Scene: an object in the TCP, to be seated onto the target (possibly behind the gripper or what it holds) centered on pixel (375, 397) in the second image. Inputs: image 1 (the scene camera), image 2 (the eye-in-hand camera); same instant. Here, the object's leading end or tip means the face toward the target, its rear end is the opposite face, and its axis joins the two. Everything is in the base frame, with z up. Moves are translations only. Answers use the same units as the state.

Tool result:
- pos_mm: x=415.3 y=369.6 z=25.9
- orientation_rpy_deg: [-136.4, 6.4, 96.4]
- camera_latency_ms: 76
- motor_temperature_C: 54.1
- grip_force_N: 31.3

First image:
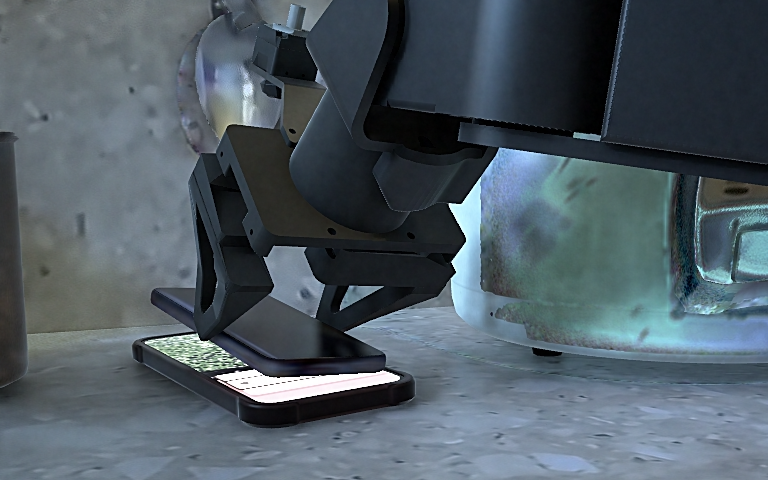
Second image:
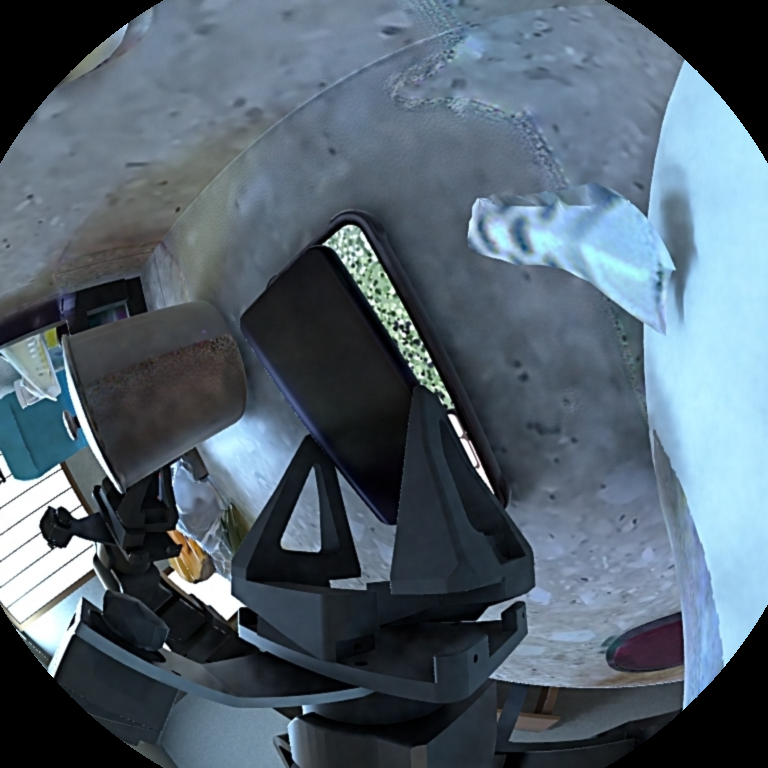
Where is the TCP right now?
x=415.3 y=369.6 z=25.9

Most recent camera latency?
76 ms
